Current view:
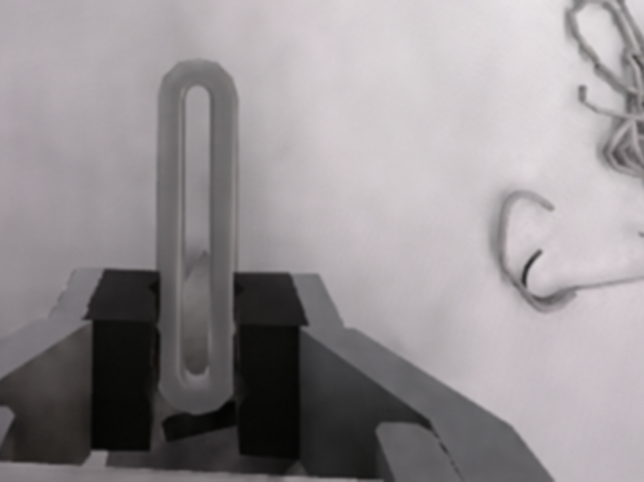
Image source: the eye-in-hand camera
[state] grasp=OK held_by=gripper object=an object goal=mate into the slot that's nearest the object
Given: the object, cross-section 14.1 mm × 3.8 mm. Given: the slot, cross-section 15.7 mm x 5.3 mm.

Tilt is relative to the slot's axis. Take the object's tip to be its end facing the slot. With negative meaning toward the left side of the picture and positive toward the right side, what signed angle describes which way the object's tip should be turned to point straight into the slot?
+16°
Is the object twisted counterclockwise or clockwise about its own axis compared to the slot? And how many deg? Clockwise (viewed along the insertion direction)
counterclockwise, 1 degree
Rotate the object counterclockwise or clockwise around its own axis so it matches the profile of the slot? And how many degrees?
clockwise, 1 degree
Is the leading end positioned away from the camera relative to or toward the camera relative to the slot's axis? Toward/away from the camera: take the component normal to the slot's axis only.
toward
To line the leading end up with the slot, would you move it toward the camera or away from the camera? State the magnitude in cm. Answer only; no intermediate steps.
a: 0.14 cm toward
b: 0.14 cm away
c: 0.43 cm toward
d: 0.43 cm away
b
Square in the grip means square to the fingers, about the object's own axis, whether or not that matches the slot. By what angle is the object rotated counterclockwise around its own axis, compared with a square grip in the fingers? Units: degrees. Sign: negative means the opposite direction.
1
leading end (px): (196, 409)
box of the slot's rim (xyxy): [159, 397, 248, 444]
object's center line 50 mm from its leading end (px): (197, 114)
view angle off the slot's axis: 52 degrees
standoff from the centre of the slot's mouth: 0.32 cm
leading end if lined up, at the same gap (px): (198, 402)
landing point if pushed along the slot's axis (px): (201, 428)
